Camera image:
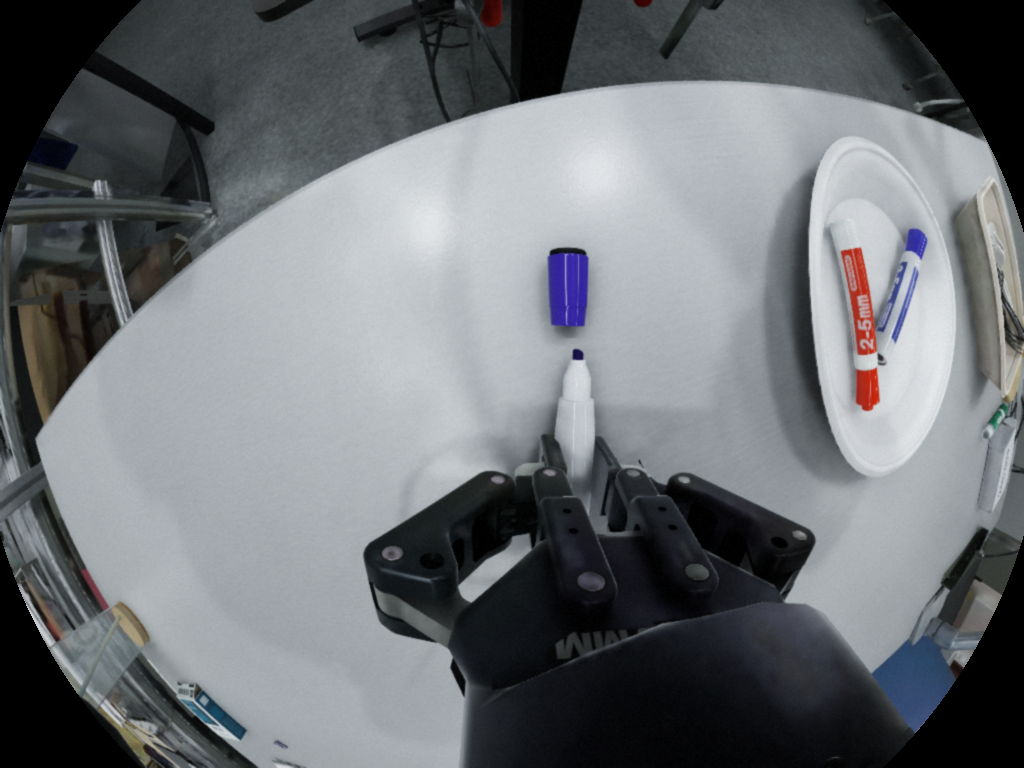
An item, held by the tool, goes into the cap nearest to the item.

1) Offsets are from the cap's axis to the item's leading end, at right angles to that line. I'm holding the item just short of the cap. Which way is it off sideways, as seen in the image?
Right.
